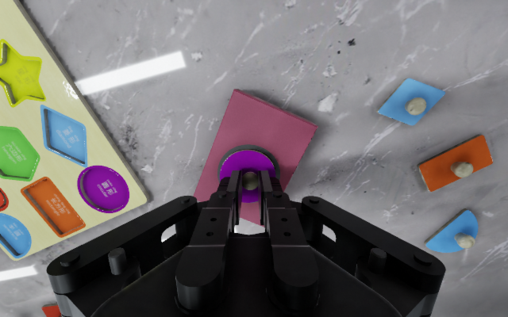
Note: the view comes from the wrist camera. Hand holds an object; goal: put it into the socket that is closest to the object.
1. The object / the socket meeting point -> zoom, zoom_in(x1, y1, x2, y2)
zoom_in(190, 120, 290, 220)
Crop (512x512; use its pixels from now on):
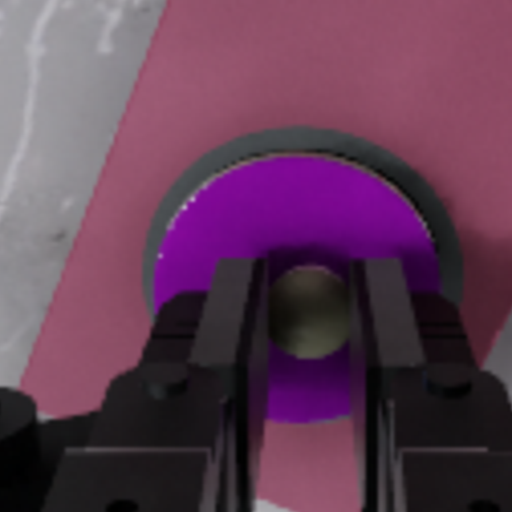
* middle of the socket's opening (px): (302, 281)
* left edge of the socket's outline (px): (164, 254)
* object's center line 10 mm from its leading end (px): (296, 311)
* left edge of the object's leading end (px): (157, 261)
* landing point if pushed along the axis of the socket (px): (300, 273)
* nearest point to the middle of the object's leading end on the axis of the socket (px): (299, 293)
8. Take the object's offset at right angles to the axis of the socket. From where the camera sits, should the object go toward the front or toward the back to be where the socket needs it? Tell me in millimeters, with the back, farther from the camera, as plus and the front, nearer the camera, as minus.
+1 mm
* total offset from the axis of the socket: 1 mm
